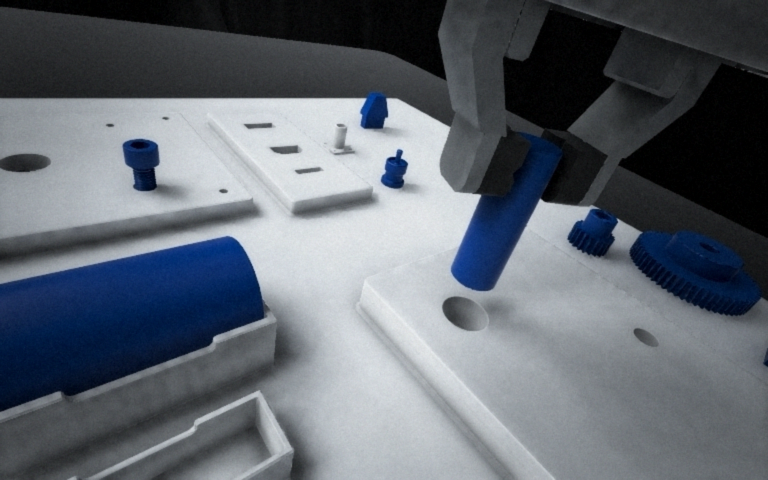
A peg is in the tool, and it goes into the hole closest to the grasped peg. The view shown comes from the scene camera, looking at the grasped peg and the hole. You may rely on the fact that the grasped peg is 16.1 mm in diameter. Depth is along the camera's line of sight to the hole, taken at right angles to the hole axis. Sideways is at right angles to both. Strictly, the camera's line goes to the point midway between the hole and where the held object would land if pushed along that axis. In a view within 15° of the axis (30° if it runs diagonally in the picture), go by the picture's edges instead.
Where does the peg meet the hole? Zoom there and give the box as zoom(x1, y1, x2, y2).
zoom(350, 140, 640, 430)
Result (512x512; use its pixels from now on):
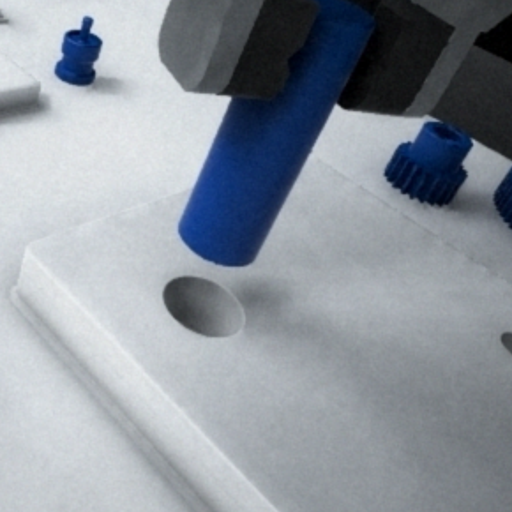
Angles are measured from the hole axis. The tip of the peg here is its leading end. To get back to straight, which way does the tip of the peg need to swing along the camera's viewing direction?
Away from the camera
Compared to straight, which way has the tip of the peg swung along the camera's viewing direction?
Toward the camera
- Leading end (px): (216, 241)
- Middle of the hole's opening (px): (204, 305)
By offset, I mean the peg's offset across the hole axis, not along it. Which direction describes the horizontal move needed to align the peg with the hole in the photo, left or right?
Right
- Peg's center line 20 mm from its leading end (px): (256, 155)
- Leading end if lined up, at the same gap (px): (227, 254)
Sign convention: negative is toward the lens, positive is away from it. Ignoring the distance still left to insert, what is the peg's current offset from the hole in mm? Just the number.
2.7
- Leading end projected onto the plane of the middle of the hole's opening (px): (194, 291)
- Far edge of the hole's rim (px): (214, 281)
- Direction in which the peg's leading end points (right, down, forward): [-0.24, 0.81, 0.53]
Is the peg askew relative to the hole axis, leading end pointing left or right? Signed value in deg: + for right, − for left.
-1
